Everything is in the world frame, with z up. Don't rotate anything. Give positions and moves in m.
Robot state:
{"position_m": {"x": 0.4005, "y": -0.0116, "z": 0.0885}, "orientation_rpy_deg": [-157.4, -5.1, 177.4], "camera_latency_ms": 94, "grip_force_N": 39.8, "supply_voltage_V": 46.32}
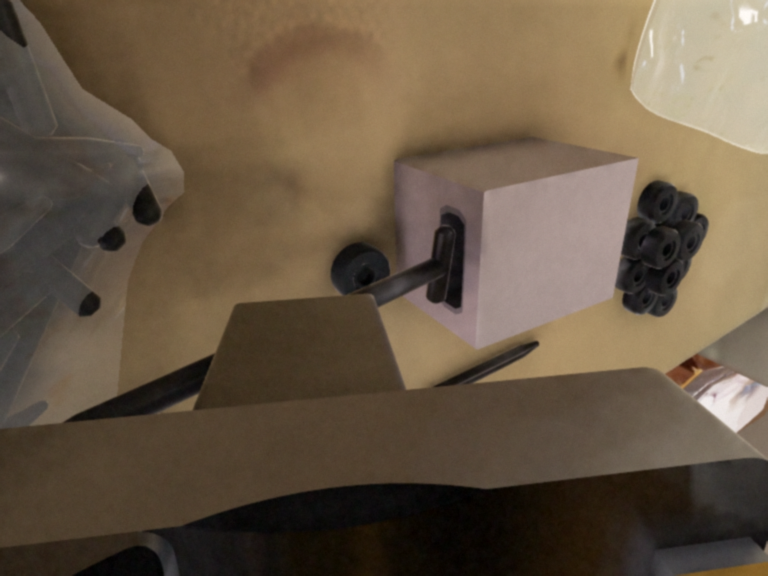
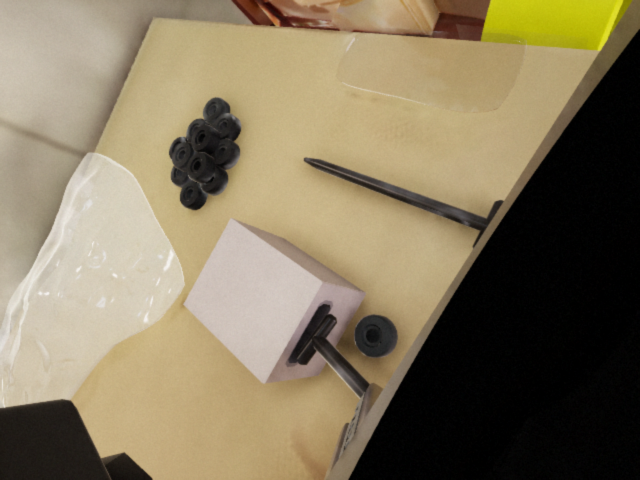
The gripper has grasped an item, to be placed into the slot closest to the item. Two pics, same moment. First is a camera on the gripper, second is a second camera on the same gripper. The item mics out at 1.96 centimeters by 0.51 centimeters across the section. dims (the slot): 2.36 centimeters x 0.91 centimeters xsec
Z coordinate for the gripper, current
0.0885 m
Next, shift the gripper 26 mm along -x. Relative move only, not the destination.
{"x": -0.0260, "y": 0.0000, "z": 0.0000}
